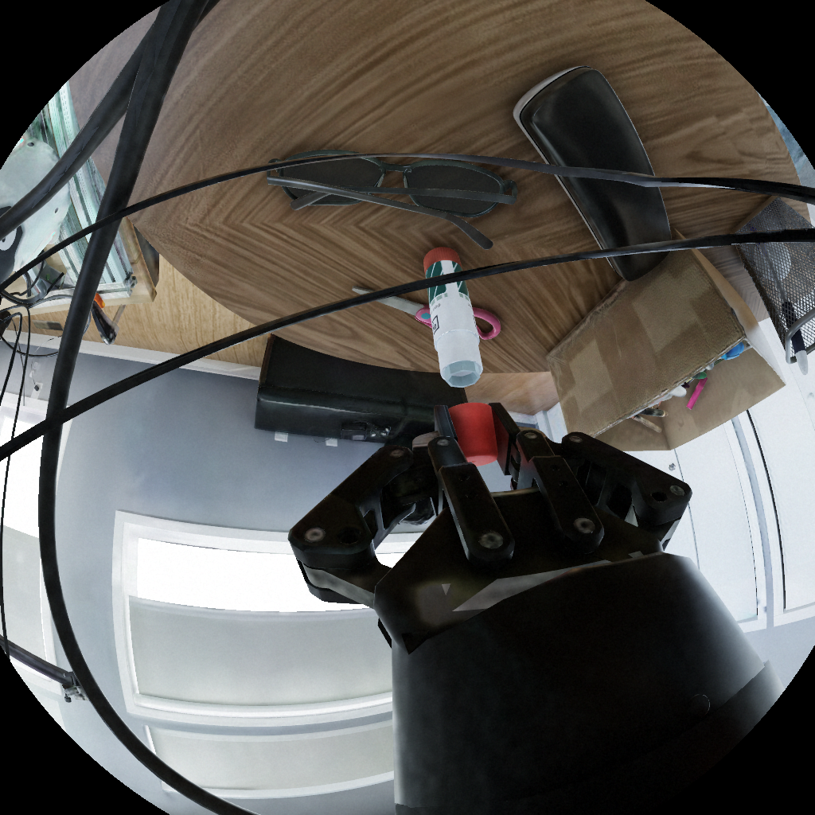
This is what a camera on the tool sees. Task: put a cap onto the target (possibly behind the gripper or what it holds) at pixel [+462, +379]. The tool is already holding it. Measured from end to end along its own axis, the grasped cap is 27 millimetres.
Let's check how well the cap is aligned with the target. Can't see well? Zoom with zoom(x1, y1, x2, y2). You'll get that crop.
zoom(390, 320, 540, 470)
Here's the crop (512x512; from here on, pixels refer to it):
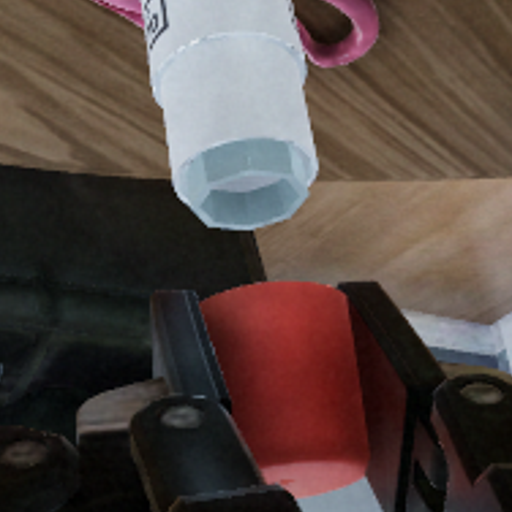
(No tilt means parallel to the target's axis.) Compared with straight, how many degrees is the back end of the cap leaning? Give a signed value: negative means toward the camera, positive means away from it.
+2°
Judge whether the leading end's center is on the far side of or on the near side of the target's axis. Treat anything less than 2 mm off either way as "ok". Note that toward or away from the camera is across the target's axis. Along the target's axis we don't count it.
Far side
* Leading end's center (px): (265, 316)
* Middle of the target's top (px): (249, 201)
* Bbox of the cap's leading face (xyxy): [180, 279, 349, 348]
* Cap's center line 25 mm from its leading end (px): (286, 473)
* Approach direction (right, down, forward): [-0.05, -0.90, 0.44]
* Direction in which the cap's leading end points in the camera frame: [-0.05, -0.91, 0.41]
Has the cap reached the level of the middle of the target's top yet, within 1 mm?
No
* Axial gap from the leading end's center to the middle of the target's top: 18.4 mm
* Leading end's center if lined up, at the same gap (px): (265, 306)
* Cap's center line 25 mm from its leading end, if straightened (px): (286, 471)
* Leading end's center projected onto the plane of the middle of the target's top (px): (250, 213)
